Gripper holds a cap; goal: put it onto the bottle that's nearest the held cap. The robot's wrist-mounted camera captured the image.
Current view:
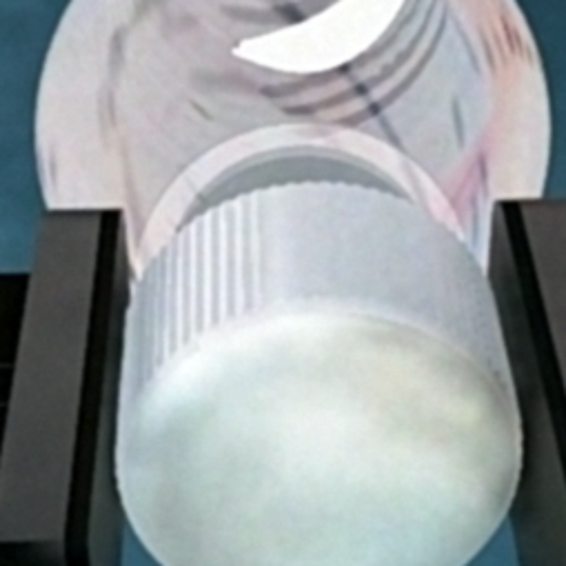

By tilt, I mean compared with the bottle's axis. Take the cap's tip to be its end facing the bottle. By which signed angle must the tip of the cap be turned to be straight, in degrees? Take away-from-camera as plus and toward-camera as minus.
+14°
